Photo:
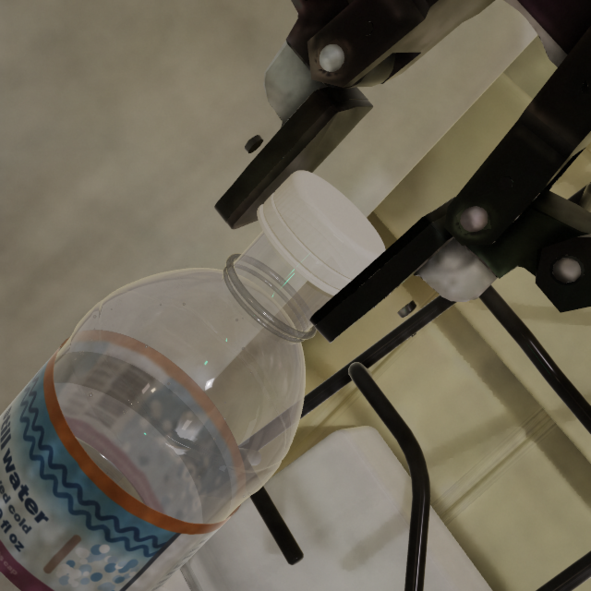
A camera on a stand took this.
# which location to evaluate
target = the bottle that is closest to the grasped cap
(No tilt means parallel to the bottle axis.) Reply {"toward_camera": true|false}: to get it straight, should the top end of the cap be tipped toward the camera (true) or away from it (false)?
{"toward_camera": false}

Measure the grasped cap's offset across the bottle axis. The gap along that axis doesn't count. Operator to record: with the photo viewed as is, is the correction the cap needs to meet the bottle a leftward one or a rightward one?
Rightward

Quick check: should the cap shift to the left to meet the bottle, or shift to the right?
It should shift to the right.

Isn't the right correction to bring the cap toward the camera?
No
